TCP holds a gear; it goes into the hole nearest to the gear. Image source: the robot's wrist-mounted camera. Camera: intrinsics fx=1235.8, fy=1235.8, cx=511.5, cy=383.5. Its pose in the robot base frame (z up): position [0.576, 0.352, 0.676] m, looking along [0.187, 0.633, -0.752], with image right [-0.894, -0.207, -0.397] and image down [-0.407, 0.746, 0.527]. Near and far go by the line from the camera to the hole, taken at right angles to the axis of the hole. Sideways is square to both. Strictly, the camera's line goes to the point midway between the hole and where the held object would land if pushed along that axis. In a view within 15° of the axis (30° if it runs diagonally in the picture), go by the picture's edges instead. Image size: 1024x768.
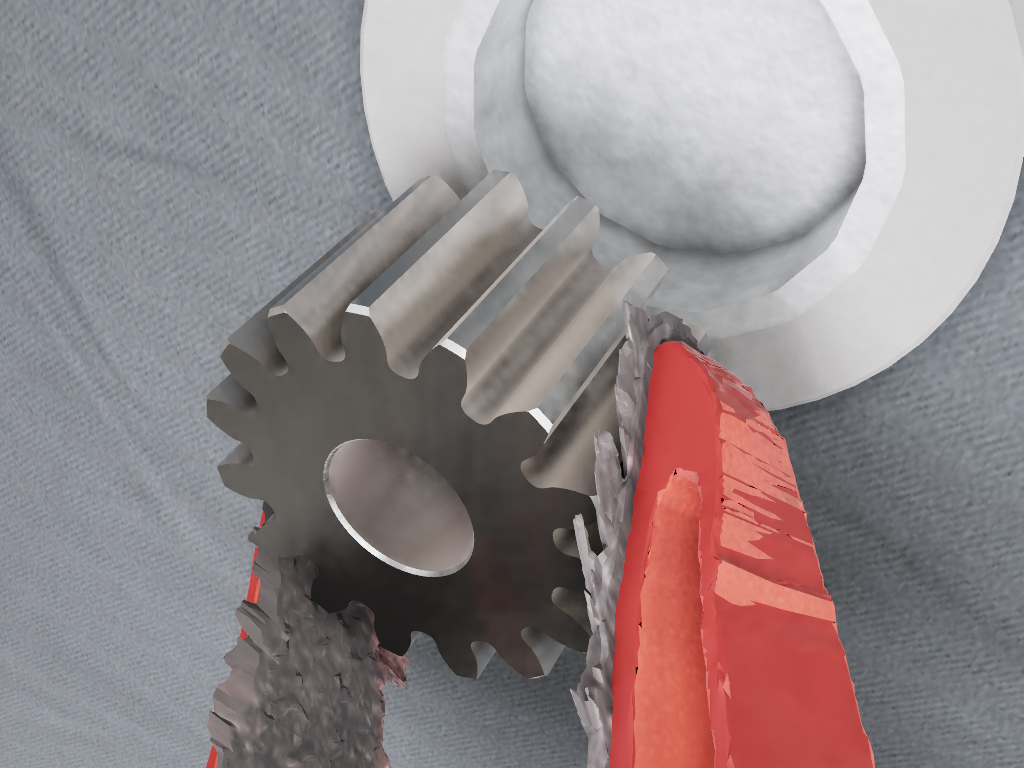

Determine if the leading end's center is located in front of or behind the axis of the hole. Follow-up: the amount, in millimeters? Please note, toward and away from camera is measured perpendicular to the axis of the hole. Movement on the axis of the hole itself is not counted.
behind, 18 mm
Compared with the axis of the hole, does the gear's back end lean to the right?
no
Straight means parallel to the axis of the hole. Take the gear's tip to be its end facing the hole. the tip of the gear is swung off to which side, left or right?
right
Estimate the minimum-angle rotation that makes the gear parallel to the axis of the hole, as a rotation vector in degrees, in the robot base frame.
[4, -3, 0]
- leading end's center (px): (525, 355)
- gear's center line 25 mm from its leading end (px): (400, 505)
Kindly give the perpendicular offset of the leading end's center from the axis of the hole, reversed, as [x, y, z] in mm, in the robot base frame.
[-2.1, -17.9, 0.0]
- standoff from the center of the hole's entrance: 22 mm
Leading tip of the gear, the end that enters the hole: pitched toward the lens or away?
Toward the lens
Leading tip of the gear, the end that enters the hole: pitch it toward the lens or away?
Away
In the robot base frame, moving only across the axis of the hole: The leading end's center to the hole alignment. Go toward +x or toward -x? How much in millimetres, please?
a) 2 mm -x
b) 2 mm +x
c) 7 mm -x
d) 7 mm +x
a
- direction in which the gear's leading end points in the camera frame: [0.45, -0.55, 0.70]
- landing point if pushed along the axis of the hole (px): (598, 259)
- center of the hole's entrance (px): (657, 131)
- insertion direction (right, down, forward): [0.40, -0.53, 0.75]
